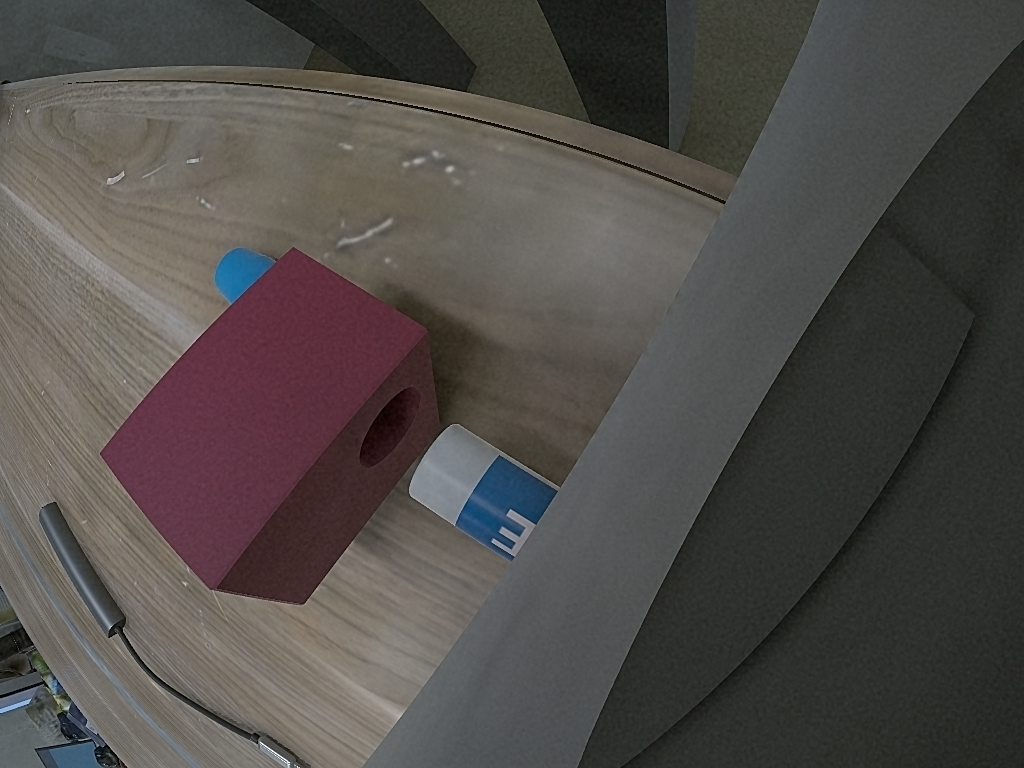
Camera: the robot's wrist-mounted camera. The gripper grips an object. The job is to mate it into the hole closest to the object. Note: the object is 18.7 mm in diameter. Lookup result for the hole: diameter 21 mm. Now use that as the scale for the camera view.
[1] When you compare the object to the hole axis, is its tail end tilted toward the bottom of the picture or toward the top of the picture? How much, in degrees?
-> Up, 1.0°
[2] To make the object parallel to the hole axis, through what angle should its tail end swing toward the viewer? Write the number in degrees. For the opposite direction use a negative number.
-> 1.6
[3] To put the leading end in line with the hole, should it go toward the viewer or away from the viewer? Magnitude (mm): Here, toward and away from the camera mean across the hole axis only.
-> Toward, 1.5 mm
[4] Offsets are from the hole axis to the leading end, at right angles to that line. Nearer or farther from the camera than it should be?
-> farther
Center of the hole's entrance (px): (391, 427)
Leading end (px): (433, 459)
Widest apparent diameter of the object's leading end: 86 px
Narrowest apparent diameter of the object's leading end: 19 px
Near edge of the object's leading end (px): (424, 453)
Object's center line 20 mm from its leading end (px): (512, 510)
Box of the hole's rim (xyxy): [359, 386, 420, 467]
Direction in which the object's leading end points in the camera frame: [-0.85, -0.51, 0.17]
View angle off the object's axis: 77.3°
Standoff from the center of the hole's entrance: 11.4 mm
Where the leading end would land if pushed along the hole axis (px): (392, 430)
